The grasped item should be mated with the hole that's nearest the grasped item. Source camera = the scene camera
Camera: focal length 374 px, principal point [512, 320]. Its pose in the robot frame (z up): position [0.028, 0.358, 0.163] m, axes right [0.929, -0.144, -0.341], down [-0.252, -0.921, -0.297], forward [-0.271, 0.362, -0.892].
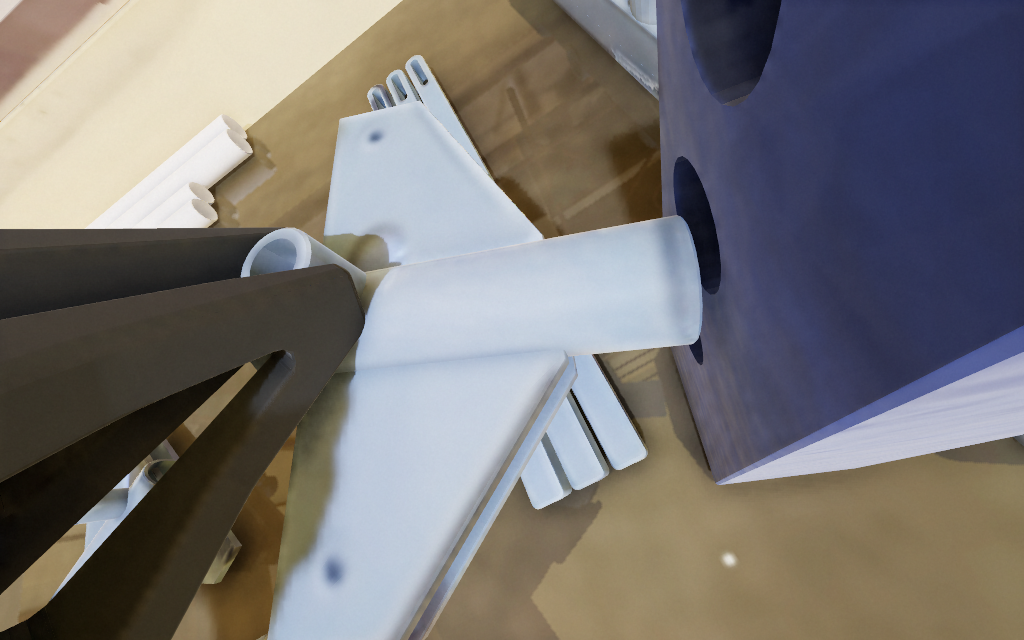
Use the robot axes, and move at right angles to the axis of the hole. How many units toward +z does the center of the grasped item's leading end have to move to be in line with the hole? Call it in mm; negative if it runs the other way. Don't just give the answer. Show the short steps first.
Move toward the bottom of the picture ≈ -8.4 mm, along [0.00, -0.91, -0.41]
Move further from the camera ≈ -0.9 mm, along [0.00, 0.41, -0.91]
z: -8.4 × -0.41 + -0.9 × -0.91 = 4.3 mm
So: 4.3

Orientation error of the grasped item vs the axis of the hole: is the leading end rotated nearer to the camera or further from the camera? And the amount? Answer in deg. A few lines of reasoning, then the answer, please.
Leading end at [686, 279]
50 mm back along its center line: [433, 316]
If it were straight, that would be at [440, 345]
The difference has a component of 1.2 px nearer to the camera
At about 2.17 px/mm, that's 1.2 / 2.17 = 0.6 mm
Its rear end leans asin(0.6 / 50) = 1° that way, so its leading end points further from the camera
So: Further, 1°

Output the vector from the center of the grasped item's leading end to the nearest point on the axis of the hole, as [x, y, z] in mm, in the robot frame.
[0.0, 7.3, 4.3]

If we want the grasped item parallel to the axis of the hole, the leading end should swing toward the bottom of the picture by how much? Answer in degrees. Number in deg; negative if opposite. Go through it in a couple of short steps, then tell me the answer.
Leading end at [686, 279]
50 mm back along its center line: [433, 316]
If it were straight, that would be at [440, 345]
The difference has a component of 30.1 px toward the top of the picture
At about 4.67 px/mm, that's 30.1 / 4.67 = 6.4 mm
Its rear end leans asin(6.4 / 50) = 7° that way, so its leading end points toward the bottom of the picture
So: -7

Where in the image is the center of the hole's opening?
[694, 227]

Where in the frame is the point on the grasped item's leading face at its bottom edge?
[693, 342]

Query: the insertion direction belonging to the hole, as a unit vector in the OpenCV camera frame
[0.93, -0.25, -0.27]

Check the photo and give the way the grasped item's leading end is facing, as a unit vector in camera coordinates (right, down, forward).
[0.96, -0.13, -0.25]

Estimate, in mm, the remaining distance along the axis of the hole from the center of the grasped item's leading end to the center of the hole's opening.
3.3 mm

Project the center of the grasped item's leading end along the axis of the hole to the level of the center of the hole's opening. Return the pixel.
[705, 274]
